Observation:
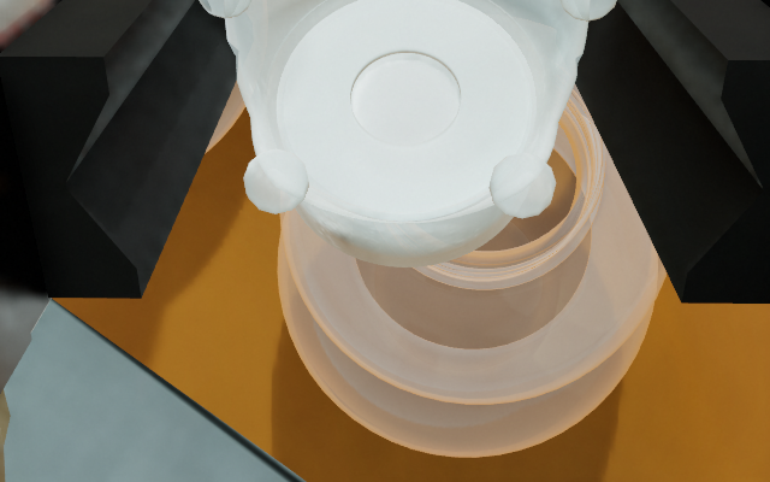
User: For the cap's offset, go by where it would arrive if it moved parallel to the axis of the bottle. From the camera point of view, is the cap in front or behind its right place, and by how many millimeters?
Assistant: In front, 1.9 mm
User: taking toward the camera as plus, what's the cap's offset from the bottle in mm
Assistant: +1.9 mm
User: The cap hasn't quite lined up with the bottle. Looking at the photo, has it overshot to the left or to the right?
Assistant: It has overshot to the left.
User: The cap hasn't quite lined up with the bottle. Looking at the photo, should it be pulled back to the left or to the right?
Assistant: It should be pulled back to the right.
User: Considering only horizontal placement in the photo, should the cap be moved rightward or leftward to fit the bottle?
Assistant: It should be moved rightward.
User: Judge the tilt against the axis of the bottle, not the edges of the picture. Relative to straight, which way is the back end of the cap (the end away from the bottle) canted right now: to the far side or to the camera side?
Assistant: Far side
